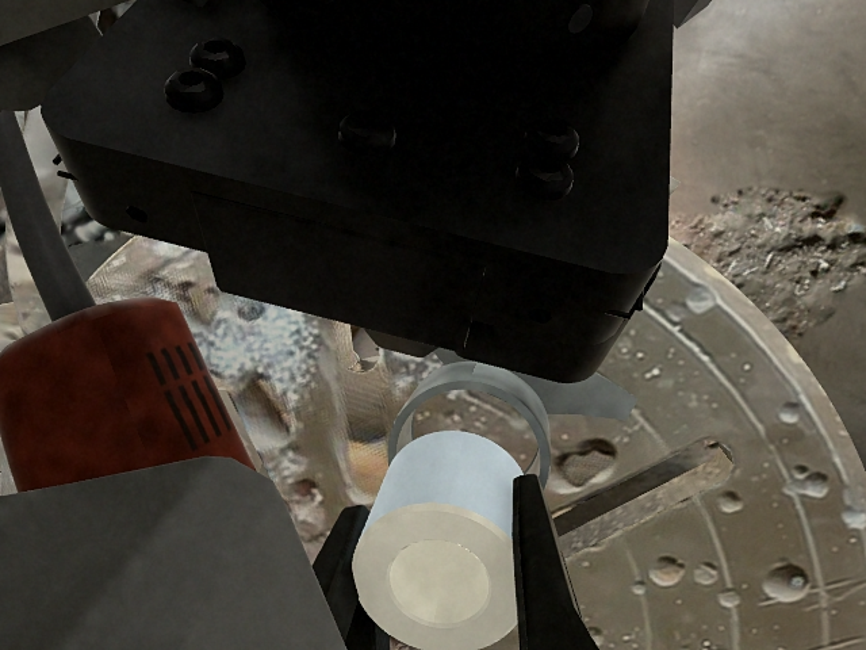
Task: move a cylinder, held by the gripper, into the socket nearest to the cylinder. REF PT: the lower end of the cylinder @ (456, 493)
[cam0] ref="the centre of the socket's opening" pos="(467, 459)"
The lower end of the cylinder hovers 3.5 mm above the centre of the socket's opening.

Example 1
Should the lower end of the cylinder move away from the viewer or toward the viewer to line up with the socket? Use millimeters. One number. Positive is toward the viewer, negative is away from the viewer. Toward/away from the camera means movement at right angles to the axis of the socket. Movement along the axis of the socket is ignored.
8
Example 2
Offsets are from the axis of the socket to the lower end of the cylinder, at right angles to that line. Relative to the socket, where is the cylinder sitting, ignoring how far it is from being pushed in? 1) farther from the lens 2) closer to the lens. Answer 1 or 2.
1
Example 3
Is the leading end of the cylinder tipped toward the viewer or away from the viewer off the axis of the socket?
Toward
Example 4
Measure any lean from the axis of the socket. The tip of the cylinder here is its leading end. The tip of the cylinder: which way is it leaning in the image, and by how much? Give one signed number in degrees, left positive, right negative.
3°
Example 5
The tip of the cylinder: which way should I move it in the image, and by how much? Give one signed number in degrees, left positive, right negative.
-3°
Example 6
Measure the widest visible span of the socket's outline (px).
146
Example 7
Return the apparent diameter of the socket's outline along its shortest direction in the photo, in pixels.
135
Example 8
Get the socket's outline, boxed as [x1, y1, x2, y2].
[396, 389, 540, 527]
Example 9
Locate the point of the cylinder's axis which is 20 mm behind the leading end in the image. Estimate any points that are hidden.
(446, 545)
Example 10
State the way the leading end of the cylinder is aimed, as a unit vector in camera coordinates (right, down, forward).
[0.14, -0.30, 0.94]
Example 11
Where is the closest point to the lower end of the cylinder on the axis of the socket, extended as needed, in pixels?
(465, 465)
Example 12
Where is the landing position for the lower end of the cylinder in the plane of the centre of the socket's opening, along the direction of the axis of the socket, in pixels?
(458, 487)
